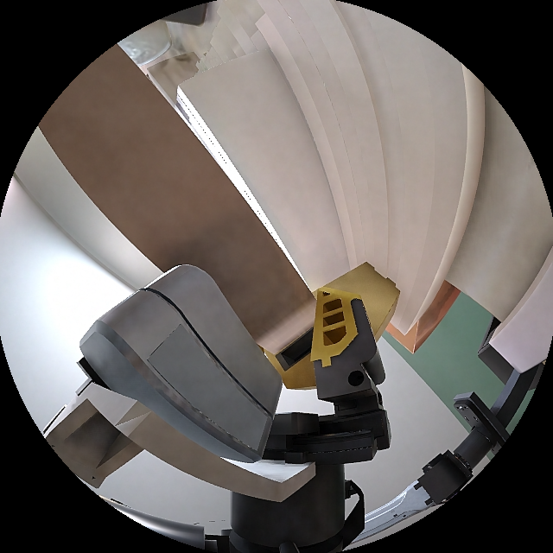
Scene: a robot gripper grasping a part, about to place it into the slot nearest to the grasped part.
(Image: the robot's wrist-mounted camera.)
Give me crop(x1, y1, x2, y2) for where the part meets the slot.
crop(0, 130, 340, 470)
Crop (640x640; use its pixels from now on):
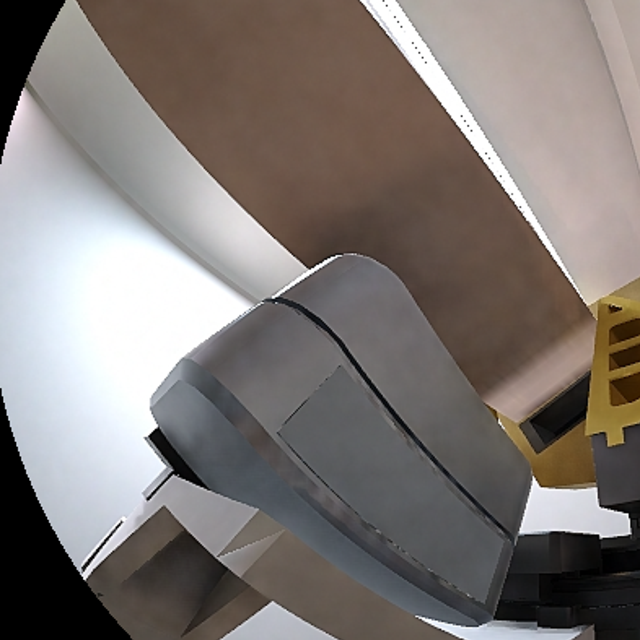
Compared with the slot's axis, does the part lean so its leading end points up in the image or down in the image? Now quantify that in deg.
down, 9°
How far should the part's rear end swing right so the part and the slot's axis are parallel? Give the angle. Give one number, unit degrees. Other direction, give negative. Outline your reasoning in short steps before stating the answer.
Leading end at x=559, y=376
50 mm back along its center line: x=488, y=307
If it were straight, that would be at x=503, y=324
The difference has a component of 17.7 px left
At about 3.03 px/mm, that's 17.7 / 3.03 = 5.8 mm
Its rear end leans asin(5.8 / 50) = 7° that way, so its leading end points right
Answer: +7
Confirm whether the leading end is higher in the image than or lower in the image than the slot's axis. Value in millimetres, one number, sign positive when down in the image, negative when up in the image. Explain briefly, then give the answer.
Leading end at x=559, y=376, slot at x=582, y=398
Gap along the axis ≈ 18.4 mm
Pushed straight in, it lands at x=572, y=389
Its miss has a component of 10.7 px up in the image
Scale that way ≈ 2.13 px/mm
Offset = 10.7 / 2.13 = 5.0 mm
Answer: -5.0
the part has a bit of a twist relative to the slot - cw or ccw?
cw
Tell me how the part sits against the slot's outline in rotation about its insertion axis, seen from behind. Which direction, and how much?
Clockwise, 2 degrees
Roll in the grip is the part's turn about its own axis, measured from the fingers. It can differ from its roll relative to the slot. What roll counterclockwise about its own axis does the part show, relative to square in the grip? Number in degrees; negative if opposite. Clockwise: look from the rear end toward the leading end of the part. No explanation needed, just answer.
+26
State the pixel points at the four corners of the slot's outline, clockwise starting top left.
x=529, y=420, x=617, y=350, x=637, y=372, x=545, y=445
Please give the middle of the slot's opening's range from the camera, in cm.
16.4 cm
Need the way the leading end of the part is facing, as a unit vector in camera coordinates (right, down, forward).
[0.51, 0.61, 0.61]
